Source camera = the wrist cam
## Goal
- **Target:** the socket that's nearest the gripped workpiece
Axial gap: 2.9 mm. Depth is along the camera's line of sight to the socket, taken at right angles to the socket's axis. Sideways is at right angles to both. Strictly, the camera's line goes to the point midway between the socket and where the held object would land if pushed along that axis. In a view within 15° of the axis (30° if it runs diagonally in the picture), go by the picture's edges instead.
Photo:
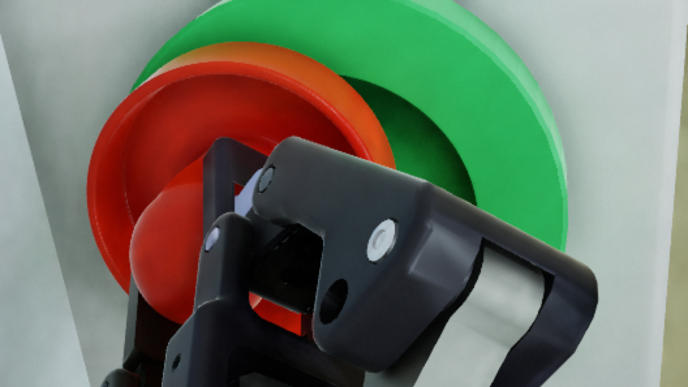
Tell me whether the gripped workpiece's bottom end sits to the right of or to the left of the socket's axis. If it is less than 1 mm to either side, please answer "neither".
Left
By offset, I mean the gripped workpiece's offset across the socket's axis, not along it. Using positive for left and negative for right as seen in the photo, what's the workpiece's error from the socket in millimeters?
+20 mm
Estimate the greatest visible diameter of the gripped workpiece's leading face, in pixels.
293 px
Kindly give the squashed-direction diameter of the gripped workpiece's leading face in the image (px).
266 px
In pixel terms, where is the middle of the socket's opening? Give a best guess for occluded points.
x=324, y=219
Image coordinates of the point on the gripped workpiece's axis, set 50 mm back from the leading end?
x=192, y=269
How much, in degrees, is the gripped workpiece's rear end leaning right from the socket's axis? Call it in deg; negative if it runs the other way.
0
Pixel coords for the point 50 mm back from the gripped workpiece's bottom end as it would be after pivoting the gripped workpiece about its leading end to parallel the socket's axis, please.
x=185, y=281
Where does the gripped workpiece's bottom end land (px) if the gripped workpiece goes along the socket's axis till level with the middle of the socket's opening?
x=255, y=182
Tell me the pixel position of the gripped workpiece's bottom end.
x=251, y=187
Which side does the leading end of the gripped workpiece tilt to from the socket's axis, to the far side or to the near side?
Far side
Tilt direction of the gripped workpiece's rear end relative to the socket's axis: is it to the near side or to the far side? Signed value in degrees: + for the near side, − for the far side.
+4
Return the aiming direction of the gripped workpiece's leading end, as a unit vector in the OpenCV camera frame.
[0.23, -0.39, 0.89]
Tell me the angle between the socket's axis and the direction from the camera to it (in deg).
28°
